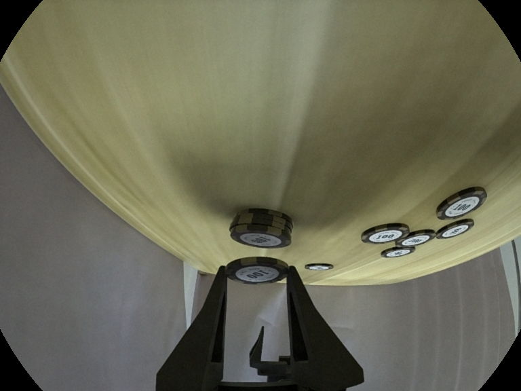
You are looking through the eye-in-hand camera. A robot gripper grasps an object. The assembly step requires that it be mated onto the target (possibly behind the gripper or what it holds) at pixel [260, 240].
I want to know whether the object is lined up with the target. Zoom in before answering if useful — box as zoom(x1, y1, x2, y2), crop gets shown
zoom(220, 220, 330, 330)
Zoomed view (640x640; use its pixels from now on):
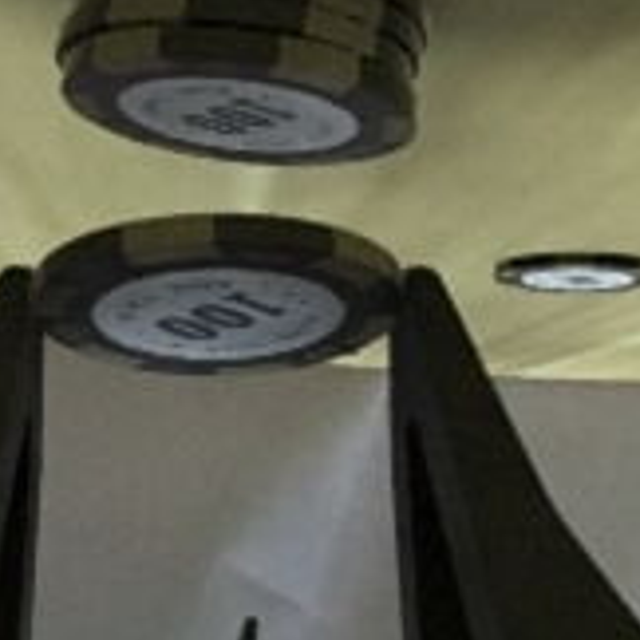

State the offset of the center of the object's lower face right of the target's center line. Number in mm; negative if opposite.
0.2

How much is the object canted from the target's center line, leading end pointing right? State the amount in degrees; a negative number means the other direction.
-7

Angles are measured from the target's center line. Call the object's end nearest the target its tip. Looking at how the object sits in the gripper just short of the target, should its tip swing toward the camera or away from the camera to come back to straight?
Its tip should swing 15° toward the camera.

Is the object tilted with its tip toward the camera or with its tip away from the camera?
It's tilted 15° with its tip away from the camera.
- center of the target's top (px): (237, 119)
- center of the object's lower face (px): (217, 291)
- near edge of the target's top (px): (244, 60)
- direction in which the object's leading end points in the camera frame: [-0.02, -0.72, 0.69]
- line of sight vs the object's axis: 68°
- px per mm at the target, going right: 9.0
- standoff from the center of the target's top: 19.4 mm
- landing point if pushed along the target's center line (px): (238, 124)
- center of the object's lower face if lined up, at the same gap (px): (216, 289)
